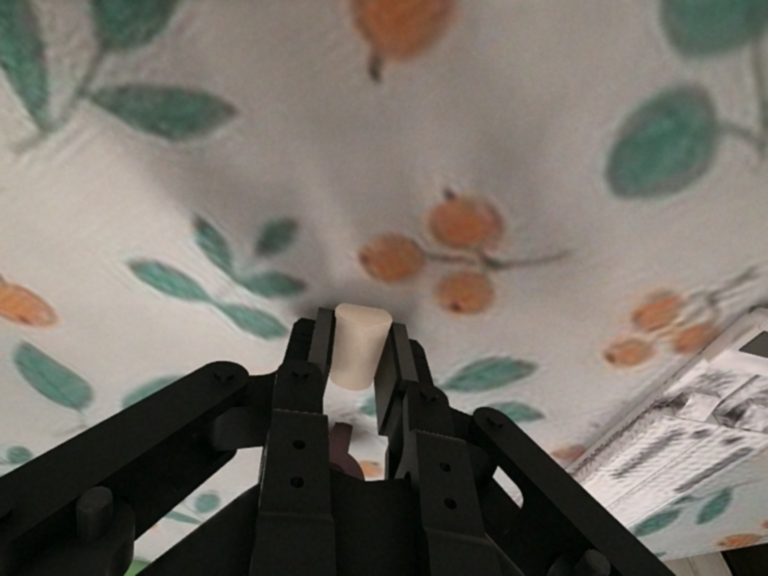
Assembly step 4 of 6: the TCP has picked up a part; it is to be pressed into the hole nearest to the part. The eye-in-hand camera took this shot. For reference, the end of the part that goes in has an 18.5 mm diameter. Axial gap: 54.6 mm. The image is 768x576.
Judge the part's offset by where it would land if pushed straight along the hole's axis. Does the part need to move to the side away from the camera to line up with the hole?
No

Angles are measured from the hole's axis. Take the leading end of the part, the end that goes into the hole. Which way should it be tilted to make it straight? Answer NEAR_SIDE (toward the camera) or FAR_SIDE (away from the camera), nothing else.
FAR_SIDE

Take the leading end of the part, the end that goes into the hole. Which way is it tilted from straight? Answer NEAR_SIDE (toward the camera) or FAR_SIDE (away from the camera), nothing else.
NEAR_SIDE

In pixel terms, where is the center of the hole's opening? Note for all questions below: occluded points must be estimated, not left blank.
(325, 483)

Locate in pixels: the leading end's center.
(350, 379)

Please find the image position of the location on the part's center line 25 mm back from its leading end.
(363, 317)

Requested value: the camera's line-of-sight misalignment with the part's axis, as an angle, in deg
59.7 degrees

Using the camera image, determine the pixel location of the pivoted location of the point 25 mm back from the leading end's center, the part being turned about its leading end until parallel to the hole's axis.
(362, 333)

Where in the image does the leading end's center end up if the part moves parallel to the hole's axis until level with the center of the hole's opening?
(331, 453)

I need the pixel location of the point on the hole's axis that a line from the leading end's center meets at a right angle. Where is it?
(345, 410)
